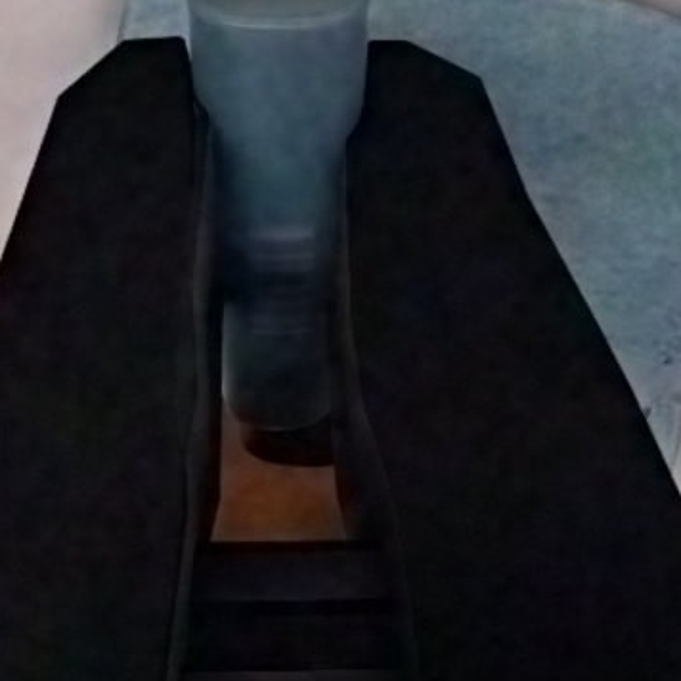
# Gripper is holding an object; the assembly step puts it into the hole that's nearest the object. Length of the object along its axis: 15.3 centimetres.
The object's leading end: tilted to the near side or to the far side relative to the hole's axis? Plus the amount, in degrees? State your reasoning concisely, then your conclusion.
If it were straight, the object would be seen about 53° from end-on
It's seen about 27° from end-on
Its rear end leans 53 - 27 = 26° to the near side, so its leading end points to the far side
So: far side, 26°
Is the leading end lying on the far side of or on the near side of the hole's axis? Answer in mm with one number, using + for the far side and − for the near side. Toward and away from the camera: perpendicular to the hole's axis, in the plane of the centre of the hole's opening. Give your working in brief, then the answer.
Leading end at (278, 426), hole at (300, 423)
Gap along the axis ≈ 3.9 mm
Pushed straight in, it lands at (278, 453)
Its miss has a component of 30.3 px to the near side
Scale that way ≈ 5.21 px/mm
Offset = 30.3 / 5.21 = 5.8 mm
So: -5.8
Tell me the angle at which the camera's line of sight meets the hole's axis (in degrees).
53°
